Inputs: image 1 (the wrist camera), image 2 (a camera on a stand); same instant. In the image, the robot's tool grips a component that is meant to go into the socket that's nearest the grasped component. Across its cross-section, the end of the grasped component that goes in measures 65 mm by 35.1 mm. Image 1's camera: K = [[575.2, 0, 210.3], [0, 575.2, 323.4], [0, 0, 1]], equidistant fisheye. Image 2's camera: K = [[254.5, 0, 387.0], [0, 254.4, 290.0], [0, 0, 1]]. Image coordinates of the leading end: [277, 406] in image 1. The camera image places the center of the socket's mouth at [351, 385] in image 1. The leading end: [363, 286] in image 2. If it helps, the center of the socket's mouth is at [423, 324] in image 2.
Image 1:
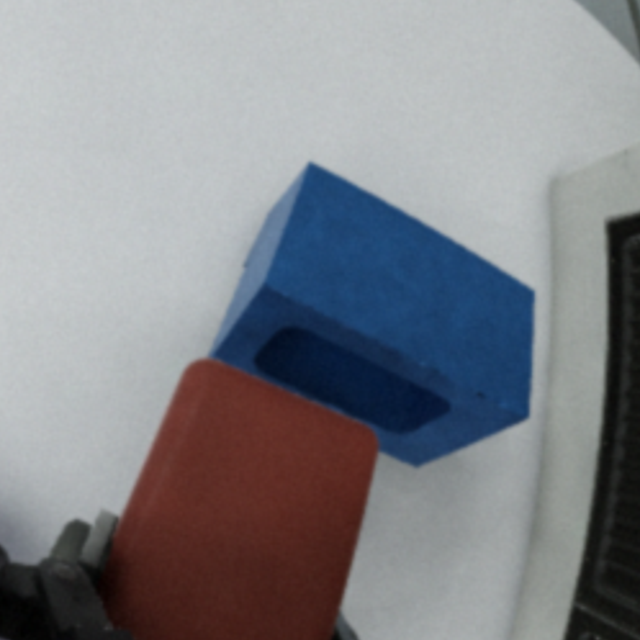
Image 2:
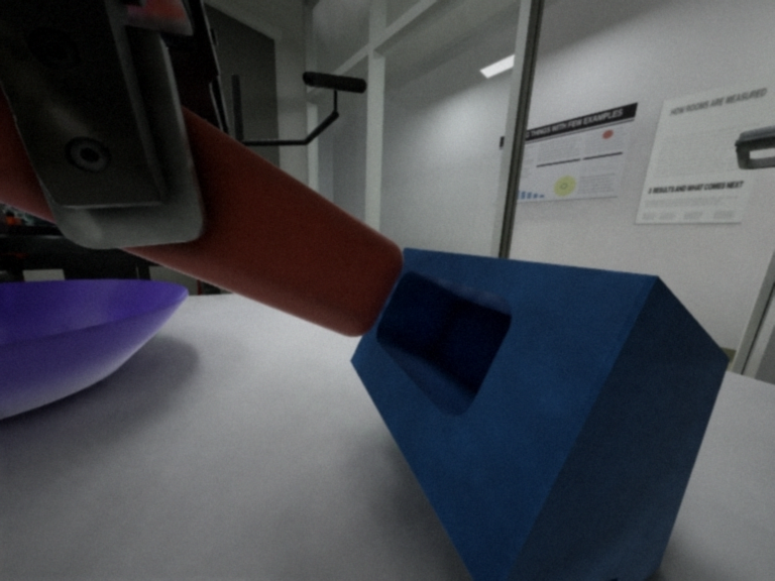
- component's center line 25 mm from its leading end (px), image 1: [254, 476]
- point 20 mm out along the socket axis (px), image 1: [337, 436]
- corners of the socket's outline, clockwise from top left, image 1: [286, 319], [460, 406], [400, 437], [246, 365]
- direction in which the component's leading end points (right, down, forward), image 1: [0.32, -0.78, 0.54]
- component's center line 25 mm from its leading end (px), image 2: [308, 258]
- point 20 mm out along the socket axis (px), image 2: [380, 306]
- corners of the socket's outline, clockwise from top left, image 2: [405, 268], [522, 301], [458, 431], [372, 336]
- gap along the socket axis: 20.1 mm
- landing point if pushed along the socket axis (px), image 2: [400, 302]
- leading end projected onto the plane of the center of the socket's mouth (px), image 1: [294, 354]

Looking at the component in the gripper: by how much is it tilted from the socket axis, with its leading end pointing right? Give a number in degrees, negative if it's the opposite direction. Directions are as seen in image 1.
-1

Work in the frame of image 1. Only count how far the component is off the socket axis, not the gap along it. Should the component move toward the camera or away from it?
away

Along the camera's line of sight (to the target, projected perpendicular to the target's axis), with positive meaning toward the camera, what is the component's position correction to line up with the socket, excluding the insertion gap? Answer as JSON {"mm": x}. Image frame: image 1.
{"mm": -10.1}

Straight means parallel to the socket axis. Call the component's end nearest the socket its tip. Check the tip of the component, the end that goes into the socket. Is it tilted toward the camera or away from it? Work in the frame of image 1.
Away from it

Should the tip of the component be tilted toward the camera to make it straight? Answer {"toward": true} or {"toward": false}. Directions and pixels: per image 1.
{"toward": true}

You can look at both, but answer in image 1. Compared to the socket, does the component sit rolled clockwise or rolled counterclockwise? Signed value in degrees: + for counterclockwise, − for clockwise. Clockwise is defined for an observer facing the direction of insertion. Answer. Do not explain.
2

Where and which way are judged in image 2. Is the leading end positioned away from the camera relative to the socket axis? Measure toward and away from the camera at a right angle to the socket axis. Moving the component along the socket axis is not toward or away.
yes

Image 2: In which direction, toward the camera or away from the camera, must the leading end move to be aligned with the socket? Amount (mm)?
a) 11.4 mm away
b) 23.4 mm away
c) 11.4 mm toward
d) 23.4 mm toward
d

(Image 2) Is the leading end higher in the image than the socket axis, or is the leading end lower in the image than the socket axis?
higher
